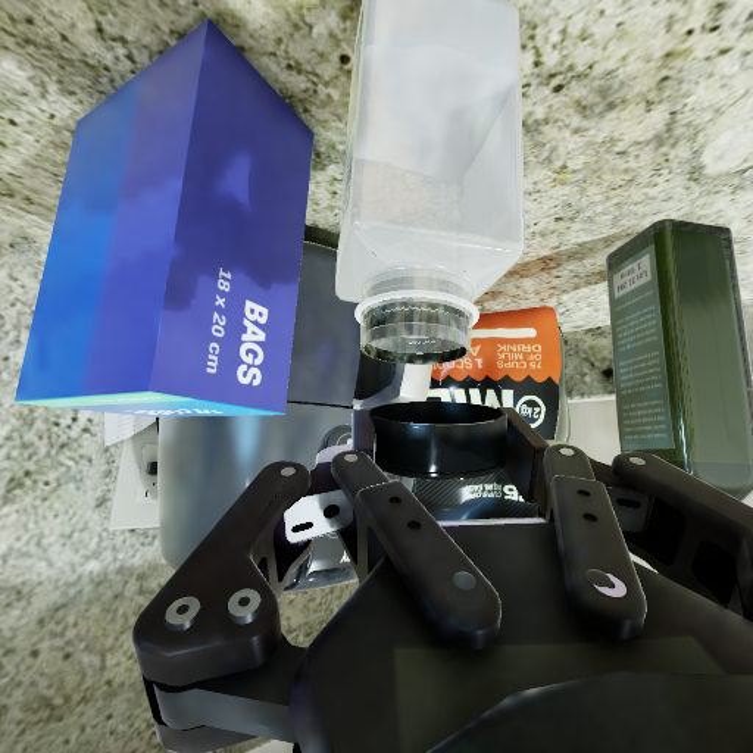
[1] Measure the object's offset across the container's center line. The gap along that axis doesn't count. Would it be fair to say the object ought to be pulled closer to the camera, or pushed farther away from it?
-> pushed
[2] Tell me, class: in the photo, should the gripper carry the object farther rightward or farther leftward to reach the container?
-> It should carry it farther leftward.
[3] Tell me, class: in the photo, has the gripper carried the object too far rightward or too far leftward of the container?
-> It has carried it too far rightward.
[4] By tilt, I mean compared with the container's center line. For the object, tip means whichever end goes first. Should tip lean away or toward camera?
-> away
